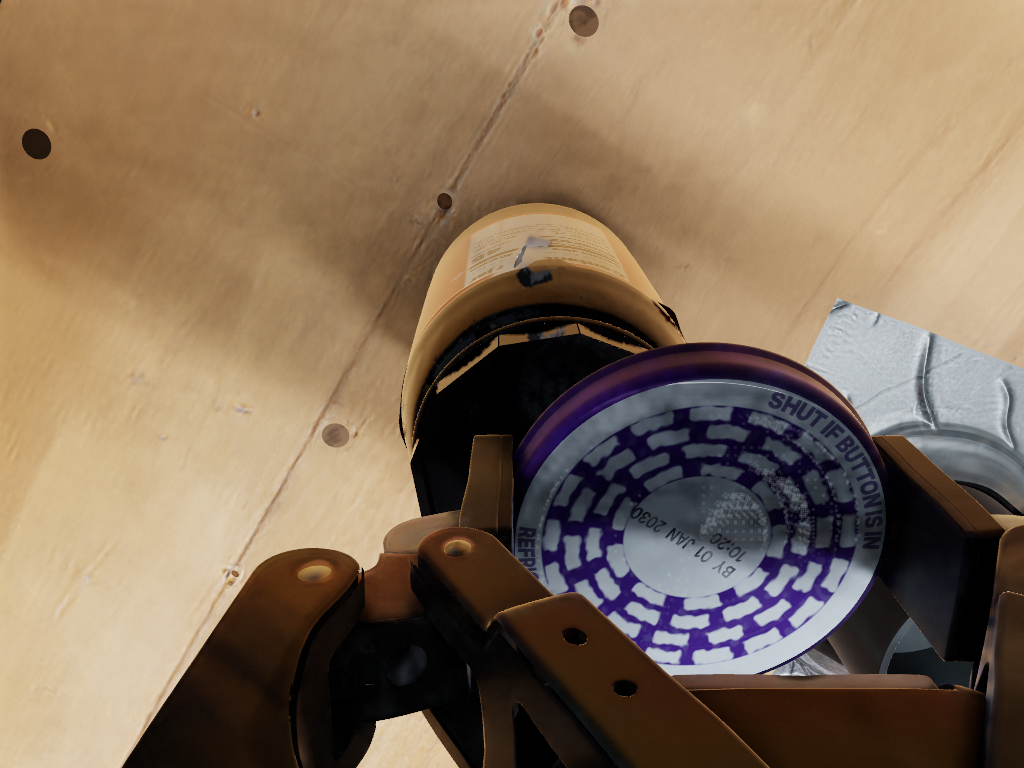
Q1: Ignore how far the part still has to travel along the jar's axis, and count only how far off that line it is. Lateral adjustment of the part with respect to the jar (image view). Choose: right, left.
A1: Left

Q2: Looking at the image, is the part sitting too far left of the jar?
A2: No

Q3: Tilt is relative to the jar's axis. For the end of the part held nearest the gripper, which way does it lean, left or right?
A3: left

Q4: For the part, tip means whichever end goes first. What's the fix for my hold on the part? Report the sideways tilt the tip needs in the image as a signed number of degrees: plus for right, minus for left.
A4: -2°

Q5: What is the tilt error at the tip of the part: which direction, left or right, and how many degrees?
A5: Right, 2°

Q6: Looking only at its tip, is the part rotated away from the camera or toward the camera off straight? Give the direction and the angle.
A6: Toward the camera, 5°
